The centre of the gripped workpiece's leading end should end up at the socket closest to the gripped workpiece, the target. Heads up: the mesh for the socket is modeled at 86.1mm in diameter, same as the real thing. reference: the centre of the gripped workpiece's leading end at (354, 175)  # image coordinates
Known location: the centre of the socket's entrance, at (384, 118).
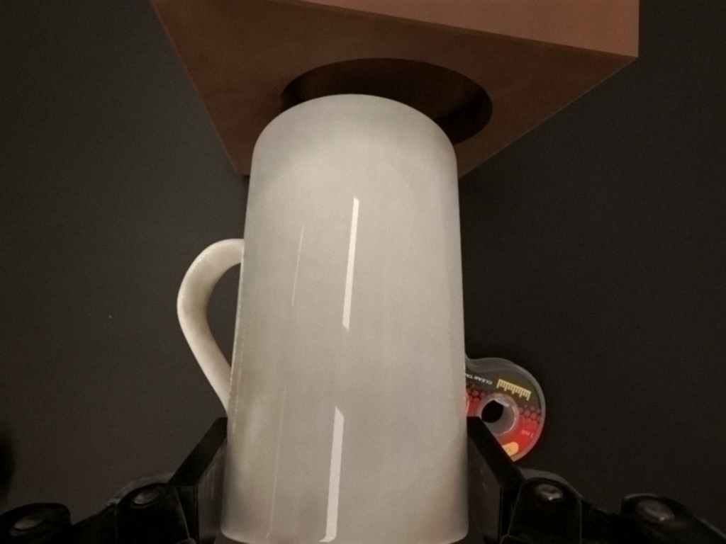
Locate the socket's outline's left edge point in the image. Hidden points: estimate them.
(281, 113)
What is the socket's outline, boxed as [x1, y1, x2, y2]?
[279, 58, 492, 154]
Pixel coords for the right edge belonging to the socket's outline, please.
(487, 123)
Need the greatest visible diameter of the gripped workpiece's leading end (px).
203 px
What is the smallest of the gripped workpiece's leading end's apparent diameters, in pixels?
137 px
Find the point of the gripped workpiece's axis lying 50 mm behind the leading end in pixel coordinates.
(352, 281)
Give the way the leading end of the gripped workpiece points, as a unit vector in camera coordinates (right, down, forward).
[0.01, -0.90, 0.45]
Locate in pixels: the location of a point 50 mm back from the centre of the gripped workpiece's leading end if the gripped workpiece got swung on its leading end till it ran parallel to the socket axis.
(348, 292)
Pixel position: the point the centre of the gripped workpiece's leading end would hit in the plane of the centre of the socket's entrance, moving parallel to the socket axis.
(357, 122)
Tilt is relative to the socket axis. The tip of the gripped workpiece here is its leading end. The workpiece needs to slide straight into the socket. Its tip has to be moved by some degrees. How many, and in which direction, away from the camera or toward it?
23.5 degrees, toward the camera.
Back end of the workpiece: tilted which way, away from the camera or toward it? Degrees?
Toward the camera, 23.5°
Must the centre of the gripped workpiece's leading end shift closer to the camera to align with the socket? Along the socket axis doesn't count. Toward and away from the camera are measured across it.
yes
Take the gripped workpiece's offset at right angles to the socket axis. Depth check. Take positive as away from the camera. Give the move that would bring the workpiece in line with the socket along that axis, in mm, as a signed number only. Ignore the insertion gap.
-5.4
